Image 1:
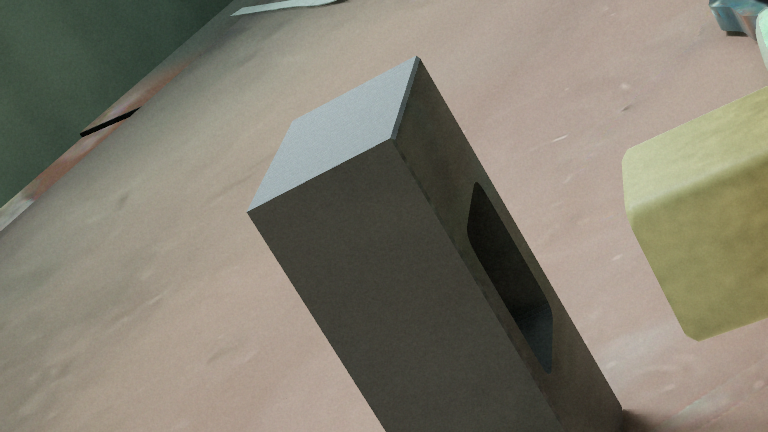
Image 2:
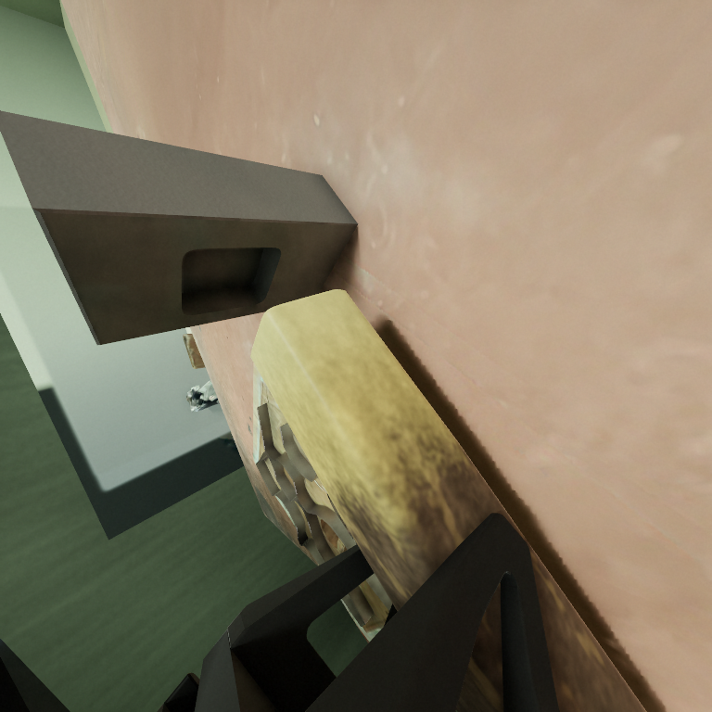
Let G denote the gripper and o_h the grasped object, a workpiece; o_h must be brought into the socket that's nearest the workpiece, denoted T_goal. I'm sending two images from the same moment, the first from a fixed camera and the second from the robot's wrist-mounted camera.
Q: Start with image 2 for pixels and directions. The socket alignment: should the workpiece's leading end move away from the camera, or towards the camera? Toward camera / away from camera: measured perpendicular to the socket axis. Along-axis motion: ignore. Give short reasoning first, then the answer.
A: Image 2: leading end at [294, 320], socket at [232, 282]
Image 1: leading end at [652, 247], socket at [512, 275]
Let g be the gap along the axis, d the offset away from image 2's camera, and s the offset to the right in image 2
s ≈ 14.3 mm
In image 2 it looks 22.7 mm out along the axis: 0.8 g + 0.59 d - 0.04 s = 22.7
In image 1 it looks 31.7 mm out along the axis: 0.98 g - 0.14 d + 0.17 s = 31.7
Solving: g = 29.7 mm, d = -0.9 mm
Answer: Away
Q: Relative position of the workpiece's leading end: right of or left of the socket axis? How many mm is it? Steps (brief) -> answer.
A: Leading end at [294, 320], socket at [232, 282]
Gap along the axis ≈ 29.8 mm
Pushed straight in, it lands at [261, 266]
Its miss has a component of 33.4 px right
Scale that way ≈ 2.34 px/mm
Offset = 33.4 / 2.34 = 14.3 mm
Answer: Right, 14.3 mm
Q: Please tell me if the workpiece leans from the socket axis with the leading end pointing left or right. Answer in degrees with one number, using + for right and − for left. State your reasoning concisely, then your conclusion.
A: Leading end at [294, 320]
50 mm back along its center line: [361, 423]
If it were straight, that would be at [358, 425]
The difference has a component of 3.5 px right
At about 2.6 px/mm, that's 3.5 / 2.6 = 1.3 mm
Its back end leans asin(1.3 / 50) = 1° that way, so its leading end points left
Answer: -1
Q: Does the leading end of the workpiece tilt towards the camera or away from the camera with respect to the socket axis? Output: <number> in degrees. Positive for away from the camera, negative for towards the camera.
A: -3
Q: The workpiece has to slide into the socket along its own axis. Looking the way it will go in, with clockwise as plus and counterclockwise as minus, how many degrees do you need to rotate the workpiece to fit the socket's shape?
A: +4°
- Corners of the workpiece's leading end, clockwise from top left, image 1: [617, 150], [679, 274], [689, 350], [622, 217]
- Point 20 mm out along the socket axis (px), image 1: [590, 237]
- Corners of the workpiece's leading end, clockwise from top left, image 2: [261, 307], [344, 284], [315, 329], [247, 355]
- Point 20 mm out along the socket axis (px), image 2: [253, 319]
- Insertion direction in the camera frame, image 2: [-0.53, -0.82, 0.19]
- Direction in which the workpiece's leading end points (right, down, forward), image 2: [-0.55, -0.82, 0.14]
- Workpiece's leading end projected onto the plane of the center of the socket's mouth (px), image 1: [536, 301]
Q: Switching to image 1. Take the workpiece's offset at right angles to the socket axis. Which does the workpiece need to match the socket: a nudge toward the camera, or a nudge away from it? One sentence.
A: It needs a nudge toward the camera.
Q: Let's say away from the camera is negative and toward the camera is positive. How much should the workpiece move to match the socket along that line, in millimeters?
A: +12.0 mm
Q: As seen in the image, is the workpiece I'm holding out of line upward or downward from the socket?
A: downward
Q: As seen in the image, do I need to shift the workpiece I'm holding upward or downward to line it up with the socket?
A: upward
